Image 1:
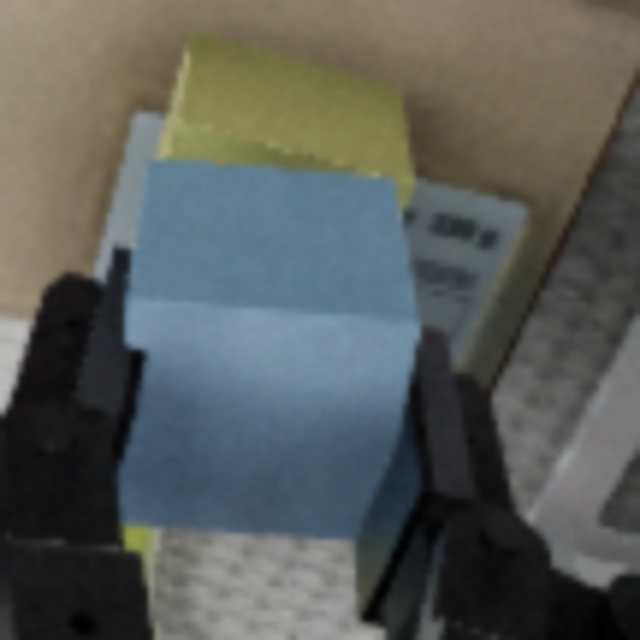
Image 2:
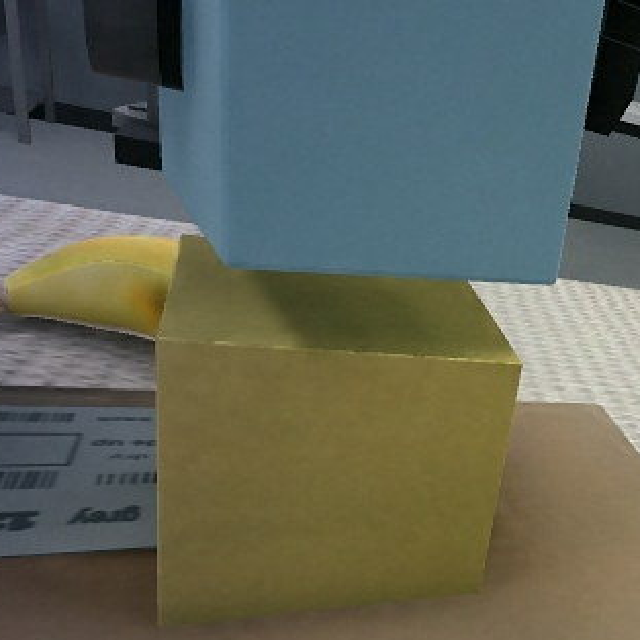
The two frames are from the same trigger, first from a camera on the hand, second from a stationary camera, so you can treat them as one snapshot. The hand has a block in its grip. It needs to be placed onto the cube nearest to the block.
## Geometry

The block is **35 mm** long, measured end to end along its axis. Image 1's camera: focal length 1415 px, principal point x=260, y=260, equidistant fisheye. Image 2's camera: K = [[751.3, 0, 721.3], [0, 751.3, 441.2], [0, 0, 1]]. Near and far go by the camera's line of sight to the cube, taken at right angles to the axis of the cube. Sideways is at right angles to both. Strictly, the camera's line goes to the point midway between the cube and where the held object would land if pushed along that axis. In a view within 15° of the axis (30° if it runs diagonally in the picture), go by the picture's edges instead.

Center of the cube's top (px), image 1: x=262, y=256
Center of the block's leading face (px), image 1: x=260, y=273
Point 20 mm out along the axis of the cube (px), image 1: x=262, y=331
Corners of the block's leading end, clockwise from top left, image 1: x=146, y=155, x=396, y=176, x=362, y=379, x=134, y=362
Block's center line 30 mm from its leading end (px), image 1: x=260, y=404
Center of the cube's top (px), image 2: x=345, y=295
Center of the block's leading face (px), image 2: x=361, y=232
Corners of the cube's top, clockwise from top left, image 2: x=177, y=231, x=462, y=268, x=526, y=363, x=153, y=338
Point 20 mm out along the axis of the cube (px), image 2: x=357, y=125
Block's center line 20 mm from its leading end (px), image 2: x=373, y=46
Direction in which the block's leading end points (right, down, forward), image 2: [-0.25, 0.88, 0.40]
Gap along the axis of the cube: 8.5 mm
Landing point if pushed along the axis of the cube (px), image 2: x=355, y=301
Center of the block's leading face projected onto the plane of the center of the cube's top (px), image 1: x=260, y=243
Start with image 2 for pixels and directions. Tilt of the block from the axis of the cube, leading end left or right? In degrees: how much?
Right, 1°
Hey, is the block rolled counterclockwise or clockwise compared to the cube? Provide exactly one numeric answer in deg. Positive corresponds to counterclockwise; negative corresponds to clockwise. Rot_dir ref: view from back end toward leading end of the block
11
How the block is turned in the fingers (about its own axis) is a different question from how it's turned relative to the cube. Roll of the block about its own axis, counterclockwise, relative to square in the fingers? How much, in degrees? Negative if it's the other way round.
11
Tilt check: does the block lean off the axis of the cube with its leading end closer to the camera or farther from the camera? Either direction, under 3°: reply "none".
none
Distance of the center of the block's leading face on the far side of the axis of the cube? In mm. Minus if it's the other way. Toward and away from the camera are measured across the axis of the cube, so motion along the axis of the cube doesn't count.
-1.9
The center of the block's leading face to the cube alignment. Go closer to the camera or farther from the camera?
Farther
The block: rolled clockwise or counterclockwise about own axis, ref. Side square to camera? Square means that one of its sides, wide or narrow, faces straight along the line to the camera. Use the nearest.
Counterclockwise
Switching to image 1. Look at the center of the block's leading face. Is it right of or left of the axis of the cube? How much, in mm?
Left, 0.3 mm
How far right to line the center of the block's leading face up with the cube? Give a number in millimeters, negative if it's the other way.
0.3
